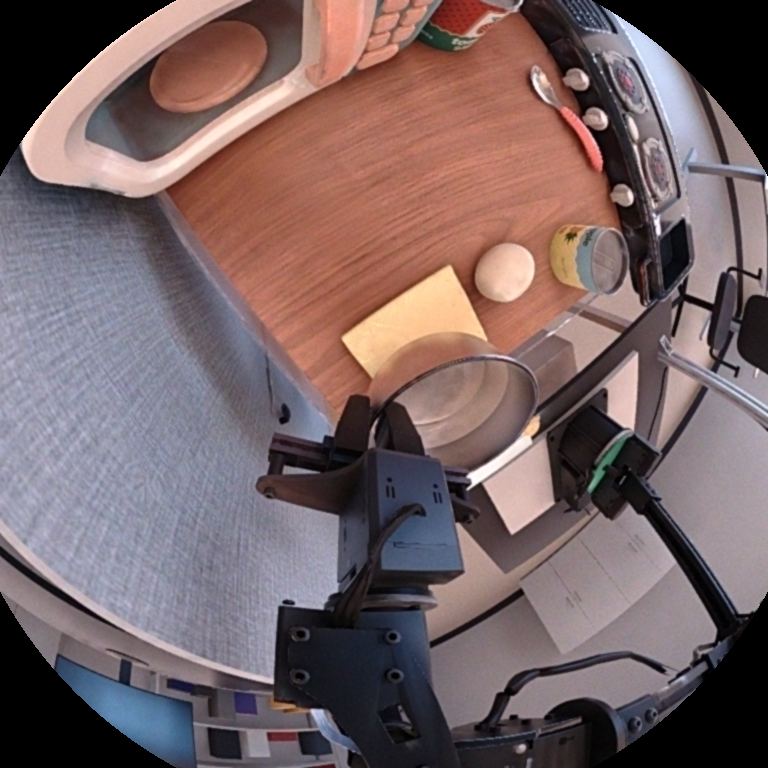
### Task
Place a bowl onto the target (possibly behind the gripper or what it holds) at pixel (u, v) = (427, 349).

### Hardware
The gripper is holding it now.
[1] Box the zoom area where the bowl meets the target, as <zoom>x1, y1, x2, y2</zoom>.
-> <zoom>240, 170, 570, 500</zoom>
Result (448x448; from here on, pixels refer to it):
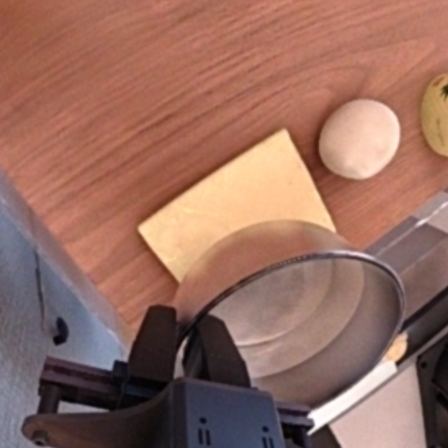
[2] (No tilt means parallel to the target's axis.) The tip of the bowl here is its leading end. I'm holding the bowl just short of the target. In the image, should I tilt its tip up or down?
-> Down
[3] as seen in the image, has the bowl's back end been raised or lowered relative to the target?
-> it's been lowered.
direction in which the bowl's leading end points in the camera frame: [-0.21, -0.64, 0.74]
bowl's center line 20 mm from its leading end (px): [274, 316]
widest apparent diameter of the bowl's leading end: 160 px
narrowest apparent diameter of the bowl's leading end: 112 px
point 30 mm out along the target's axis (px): [273, 261]
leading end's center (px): [261, 290]
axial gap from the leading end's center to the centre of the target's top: 43.7 mm
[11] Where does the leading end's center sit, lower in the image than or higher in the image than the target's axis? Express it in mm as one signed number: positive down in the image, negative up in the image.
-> 10.0
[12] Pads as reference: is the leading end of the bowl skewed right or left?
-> left
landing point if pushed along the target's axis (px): [234, 260]
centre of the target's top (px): [254, 243]
